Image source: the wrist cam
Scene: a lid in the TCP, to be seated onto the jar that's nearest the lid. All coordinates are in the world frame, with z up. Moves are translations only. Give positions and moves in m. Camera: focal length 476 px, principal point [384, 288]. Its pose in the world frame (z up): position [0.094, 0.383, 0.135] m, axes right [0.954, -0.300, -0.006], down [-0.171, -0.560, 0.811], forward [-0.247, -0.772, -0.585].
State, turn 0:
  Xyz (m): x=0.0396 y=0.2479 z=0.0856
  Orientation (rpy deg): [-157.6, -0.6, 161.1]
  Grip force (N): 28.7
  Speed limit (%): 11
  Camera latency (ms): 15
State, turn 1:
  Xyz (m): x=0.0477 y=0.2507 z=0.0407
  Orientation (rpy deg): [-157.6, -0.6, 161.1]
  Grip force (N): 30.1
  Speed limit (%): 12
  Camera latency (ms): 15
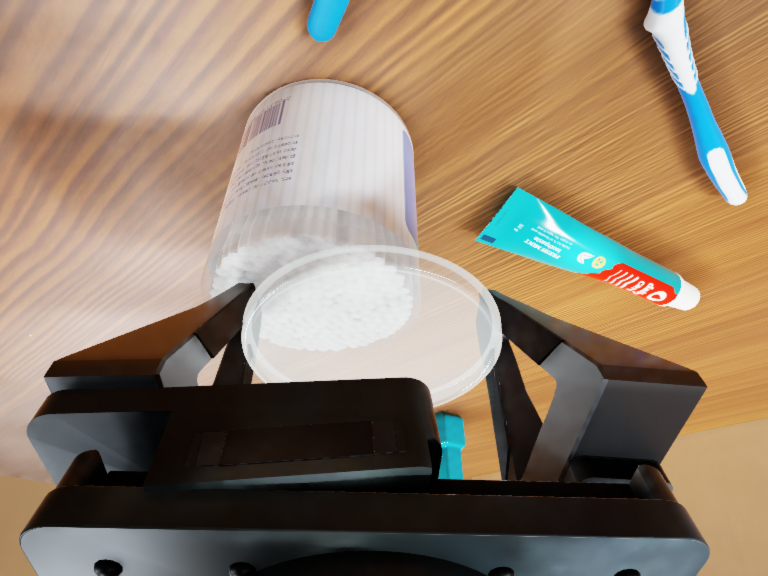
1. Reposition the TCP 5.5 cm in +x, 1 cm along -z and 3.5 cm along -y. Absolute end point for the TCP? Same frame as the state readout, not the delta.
x=0.1027 y=0.2157 z=0.0307
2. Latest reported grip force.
30.1 N
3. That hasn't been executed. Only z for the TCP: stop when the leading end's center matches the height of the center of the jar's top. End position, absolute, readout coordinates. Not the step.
x=0.0477 y=0.2507 z=0.0238
